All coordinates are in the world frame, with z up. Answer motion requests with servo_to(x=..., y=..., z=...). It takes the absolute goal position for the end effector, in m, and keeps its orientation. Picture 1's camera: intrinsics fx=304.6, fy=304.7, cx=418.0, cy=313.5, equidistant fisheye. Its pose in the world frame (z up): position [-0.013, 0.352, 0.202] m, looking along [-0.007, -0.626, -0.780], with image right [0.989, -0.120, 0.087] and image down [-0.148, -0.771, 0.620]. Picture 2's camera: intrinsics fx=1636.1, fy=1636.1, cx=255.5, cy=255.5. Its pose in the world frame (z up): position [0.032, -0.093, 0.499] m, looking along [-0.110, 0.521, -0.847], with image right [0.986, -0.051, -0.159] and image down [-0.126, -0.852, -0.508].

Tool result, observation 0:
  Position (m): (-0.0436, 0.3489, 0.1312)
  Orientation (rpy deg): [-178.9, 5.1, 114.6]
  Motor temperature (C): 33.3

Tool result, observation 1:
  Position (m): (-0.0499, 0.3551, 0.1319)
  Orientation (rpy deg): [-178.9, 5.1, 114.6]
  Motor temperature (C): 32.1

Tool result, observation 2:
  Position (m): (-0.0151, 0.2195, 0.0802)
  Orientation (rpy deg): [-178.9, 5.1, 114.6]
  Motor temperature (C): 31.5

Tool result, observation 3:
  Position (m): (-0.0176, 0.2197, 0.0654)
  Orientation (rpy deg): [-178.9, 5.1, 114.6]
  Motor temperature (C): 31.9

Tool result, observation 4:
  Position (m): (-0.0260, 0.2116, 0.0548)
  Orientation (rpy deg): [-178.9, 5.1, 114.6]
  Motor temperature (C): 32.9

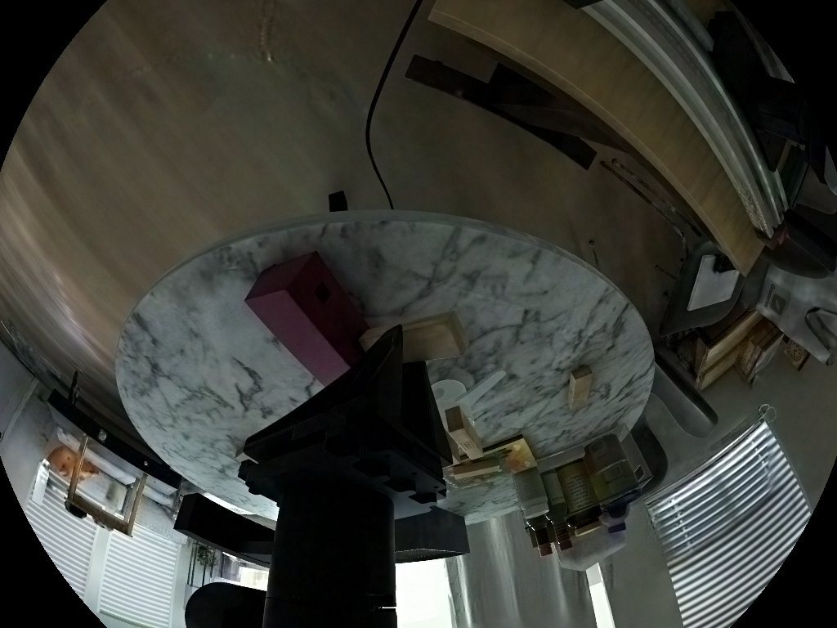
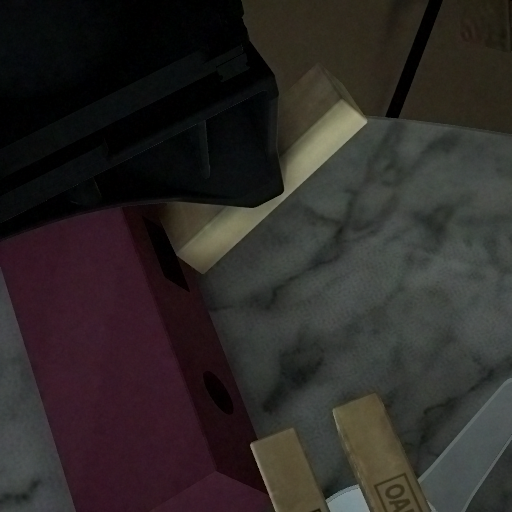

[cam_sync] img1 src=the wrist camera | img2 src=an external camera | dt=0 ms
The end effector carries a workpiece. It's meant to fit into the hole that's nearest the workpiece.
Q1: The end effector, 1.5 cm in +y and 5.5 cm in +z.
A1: servo_to(x=-0.0260, y=0.2266, z=0.1098)
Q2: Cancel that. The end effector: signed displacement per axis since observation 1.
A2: (0.0239, -0.1435, -0.0771)
